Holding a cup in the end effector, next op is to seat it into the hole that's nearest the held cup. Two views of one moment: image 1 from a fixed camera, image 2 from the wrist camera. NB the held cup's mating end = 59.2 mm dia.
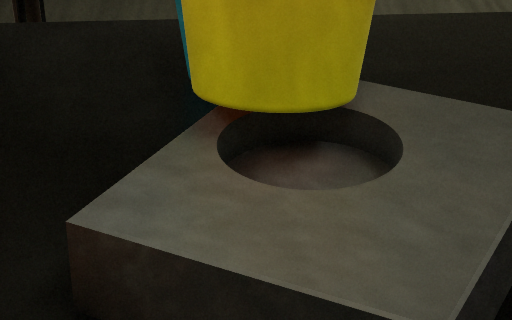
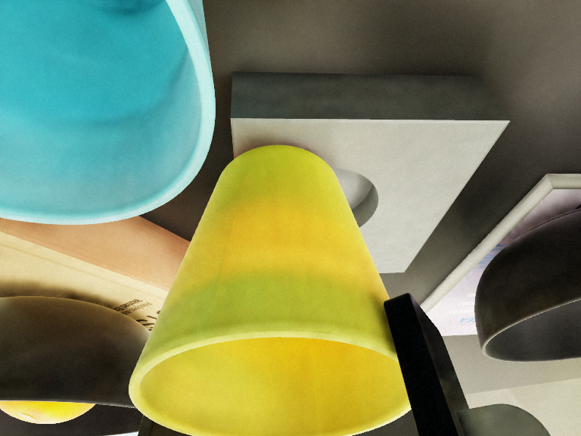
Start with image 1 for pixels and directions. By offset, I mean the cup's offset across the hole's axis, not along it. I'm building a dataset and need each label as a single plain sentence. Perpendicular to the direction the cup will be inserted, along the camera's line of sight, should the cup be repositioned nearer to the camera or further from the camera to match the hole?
It should be repositioned nearer to the camera.
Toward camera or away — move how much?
25 mm toward the camera.
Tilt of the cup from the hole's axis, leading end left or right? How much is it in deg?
1° left
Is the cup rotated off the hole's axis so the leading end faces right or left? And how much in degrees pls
1° left
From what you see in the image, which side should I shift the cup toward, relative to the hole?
The right
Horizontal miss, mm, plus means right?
-12 mm
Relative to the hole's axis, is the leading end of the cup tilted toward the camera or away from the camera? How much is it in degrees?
11° toward
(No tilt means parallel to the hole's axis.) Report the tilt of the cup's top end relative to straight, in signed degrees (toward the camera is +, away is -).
-11°
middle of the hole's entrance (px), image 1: [309, 143]
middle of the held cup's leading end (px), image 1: [274, 93]
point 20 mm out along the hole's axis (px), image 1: [311, 85]
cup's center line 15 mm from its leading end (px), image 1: [275, 49]
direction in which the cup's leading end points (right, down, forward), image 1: [-0.03, 0.95, 0.30]
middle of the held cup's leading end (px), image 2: [278, 197]
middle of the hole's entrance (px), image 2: [319, 209]
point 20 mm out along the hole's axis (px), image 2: [324, 243]
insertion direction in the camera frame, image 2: [-0.07, -0.81, 0.58]
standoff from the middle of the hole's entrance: 6 mm
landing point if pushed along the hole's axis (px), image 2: [277, 187]
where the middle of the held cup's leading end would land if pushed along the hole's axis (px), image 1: [273, 109]
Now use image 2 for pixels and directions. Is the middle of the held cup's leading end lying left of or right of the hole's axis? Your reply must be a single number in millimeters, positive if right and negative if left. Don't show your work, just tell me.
-19
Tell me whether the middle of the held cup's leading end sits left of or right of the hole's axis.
left
